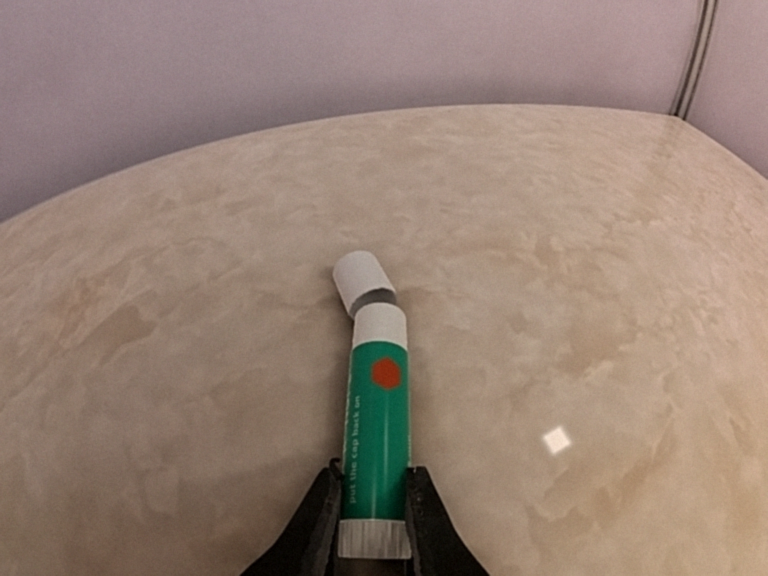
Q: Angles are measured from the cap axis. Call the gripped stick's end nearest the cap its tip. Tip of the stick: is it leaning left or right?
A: Right.
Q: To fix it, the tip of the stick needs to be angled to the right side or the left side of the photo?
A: It needs to be angled to the left side.
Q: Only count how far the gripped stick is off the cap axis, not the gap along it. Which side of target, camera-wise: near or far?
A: Near.
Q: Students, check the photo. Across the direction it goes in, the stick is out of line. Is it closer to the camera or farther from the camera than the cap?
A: Closer
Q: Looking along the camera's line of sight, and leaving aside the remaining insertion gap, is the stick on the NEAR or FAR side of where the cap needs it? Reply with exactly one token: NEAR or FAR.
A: NEAR
